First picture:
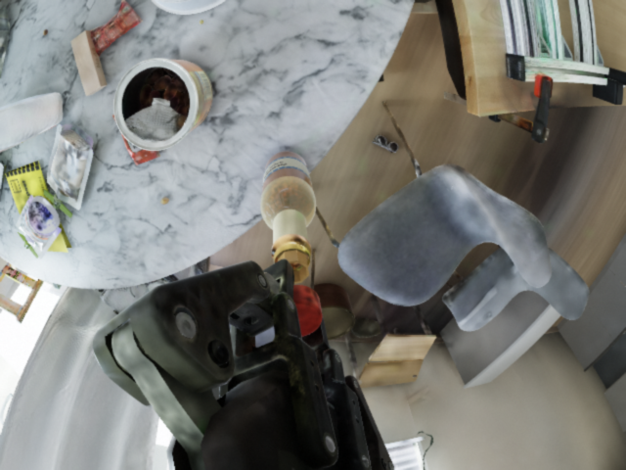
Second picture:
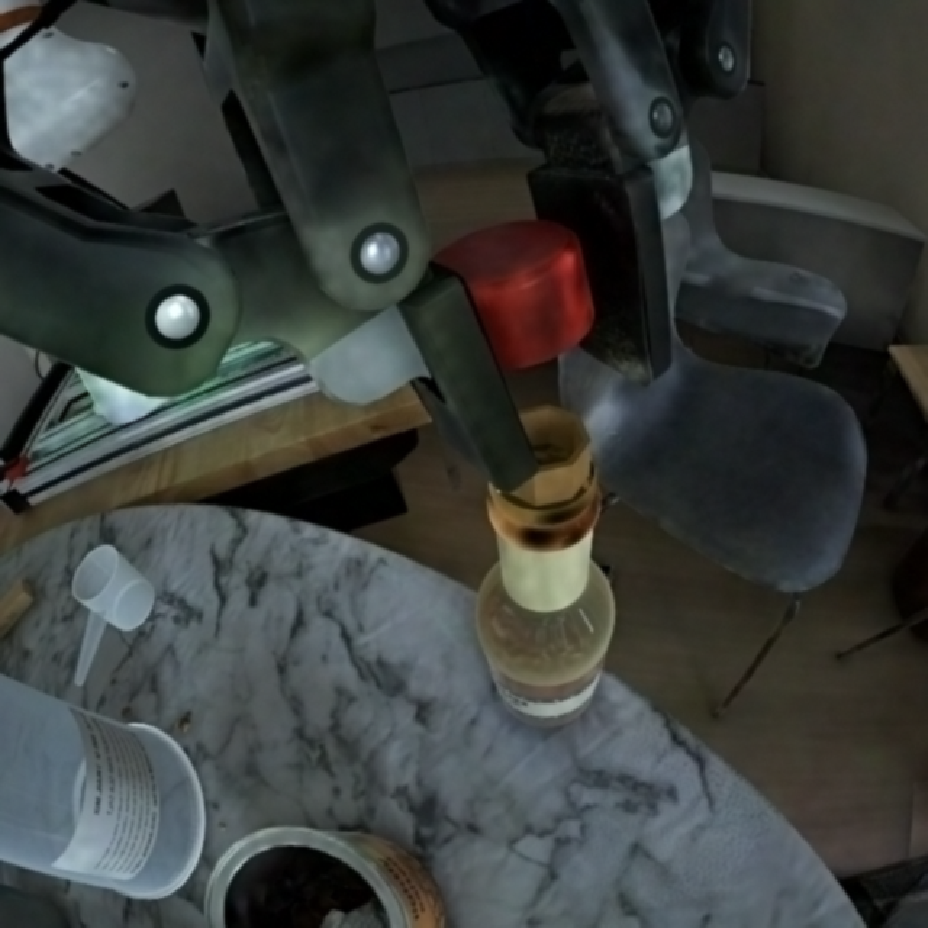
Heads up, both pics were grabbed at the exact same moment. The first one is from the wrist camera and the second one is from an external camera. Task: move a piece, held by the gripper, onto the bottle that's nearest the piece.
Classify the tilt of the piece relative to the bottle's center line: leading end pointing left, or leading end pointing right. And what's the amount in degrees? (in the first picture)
right, 0.4°

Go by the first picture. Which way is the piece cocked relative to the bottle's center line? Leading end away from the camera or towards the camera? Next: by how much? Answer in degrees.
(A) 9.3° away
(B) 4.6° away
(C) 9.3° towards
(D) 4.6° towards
A

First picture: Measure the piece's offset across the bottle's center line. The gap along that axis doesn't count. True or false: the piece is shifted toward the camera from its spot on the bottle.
True

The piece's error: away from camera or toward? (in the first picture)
Toward the camera.
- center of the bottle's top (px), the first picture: (293, 272)
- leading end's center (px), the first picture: (296, 303)
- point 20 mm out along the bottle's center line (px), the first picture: (296, 297)
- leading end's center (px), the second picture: (520, 323)
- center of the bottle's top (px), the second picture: (541, 436)
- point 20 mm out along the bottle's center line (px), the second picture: (535, 353)
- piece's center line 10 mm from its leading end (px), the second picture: (503, 271)
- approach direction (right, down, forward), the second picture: [0.16, 0.67, 0.72]
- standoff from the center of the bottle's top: 27 mm
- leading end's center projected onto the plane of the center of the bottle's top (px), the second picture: (531, 438)
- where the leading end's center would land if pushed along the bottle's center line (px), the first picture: (293, 270)
